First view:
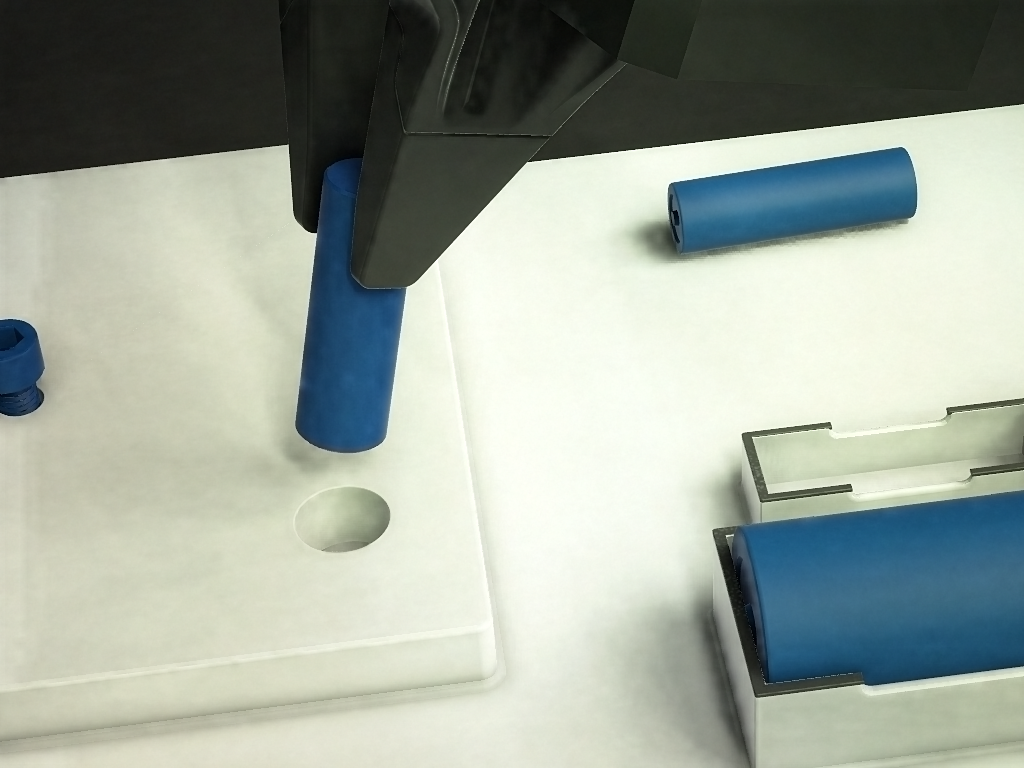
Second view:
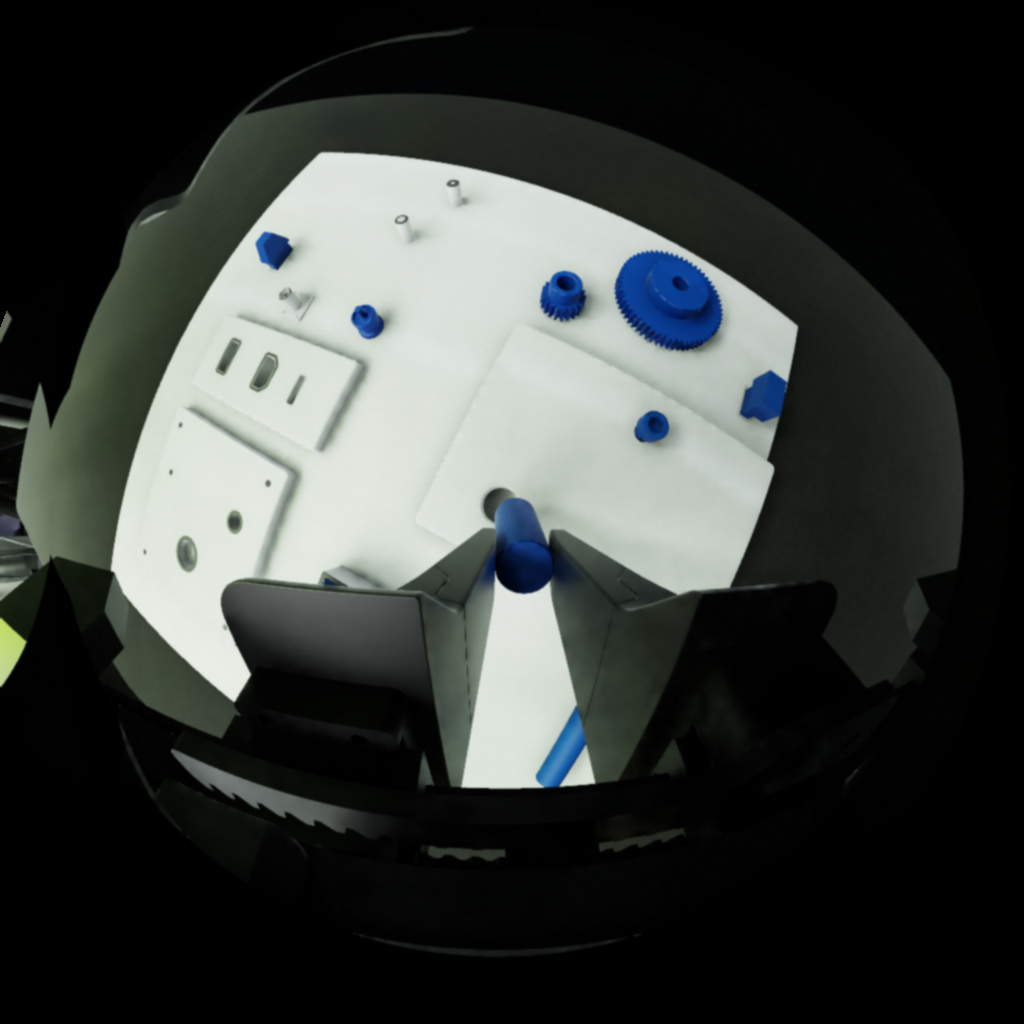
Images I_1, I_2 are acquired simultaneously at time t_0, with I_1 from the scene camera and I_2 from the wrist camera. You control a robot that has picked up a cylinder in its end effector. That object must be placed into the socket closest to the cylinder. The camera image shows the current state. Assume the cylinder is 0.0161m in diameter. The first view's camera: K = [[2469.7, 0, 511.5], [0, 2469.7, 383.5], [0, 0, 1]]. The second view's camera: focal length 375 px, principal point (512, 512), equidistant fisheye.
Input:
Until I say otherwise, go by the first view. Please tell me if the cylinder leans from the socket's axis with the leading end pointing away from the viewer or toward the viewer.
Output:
toward
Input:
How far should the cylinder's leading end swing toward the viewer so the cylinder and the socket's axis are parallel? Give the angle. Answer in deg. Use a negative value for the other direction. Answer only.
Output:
-8.7
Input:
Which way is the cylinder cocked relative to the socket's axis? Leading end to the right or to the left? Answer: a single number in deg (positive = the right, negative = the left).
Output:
-13.0
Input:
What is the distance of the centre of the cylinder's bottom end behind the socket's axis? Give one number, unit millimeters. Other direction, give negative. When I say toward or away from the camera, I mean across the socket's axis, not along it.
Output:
7.7
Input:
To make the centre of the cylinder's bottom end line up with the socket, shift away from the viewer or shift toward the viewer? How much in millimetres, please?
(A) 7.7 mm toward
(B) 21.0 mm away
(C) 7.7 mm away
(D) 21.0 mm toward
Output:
A
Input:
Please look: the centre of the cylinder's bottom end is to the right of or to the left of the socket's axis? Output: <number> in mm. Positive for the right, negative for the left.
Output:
1.9
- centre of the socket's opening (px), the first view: (342, 518)
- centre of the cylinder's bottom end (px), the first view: (340, 430)
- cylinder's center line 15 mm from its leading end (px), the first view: (350, 356)
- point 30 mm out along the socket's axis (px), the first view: (323, 388)
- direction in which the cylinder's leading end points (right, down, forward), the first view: [-0.14, 0.86, 0.49]
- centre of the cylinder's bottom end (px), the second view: (515, 517)
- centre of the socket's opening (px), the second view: (500, 505)
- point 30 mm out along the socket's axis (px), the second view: (497, 503)
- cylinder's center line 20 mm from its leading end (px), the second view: (518, 533)
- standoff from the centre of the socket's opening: 13.7 mm
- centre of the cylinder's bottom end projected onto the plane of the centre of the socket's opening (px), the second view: (514, 516)
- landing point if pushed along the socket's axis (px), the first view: (348, 487)
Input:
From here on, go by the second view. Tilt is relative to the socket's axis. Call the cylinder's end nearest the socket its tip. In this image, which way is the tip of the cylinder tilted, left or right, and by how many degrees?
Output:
Left, 2.4 degrees
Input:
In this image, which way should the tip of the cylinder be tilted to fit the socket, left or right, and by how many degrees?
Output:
Right, 2.4 degrees
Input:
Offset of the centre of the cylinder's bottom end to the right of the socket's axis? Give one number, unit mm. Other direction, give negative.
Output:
6.2
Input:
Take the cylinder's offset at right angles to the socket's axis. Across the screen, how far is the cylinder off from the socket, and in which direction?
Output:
6.2 mm to the right
